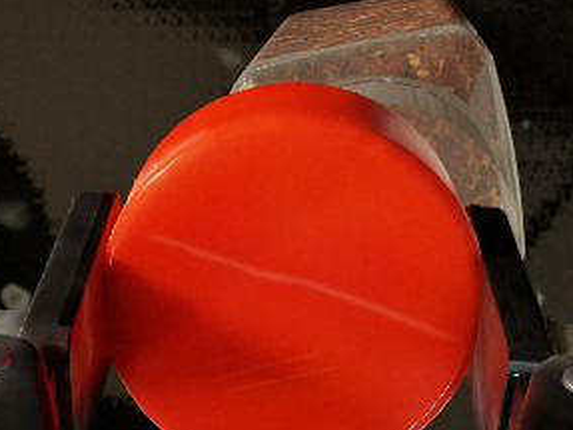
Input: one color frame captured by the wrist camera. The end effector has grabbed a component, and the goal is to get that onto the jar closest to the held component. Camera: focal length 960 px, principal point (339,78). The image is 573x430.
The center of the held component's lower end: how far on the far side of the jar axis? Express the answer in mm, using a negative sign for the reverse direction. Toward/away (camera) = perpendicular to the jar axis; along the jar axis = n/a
-2

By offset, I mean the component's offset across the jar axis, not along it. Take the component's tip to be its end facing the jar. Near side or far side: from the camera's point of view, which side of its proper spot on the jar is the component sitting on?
Near side

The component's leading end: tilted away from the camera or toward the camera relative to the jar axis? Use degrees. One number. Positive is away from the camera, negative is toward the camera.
-1

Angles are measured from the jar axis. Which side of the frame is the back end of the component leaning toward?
Right
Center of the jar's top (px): (376,240)
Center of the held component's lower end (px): (293,246)
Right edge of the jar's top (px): (517,259)
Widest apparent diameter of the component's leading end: 340 px
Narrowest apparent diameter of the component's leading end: 319 px
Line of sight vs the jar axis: 20°
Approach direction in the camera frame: [0.04, -0.18, 0.98]
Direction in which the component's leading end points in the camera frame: [-0.03, -0.20, 0.98]
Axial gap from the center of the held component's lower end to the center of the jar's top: 14 mm
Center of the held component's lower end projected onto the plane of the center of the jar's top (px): (301,218)
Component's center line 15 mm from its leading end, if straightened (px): (284,283)
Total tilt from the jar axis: 5°
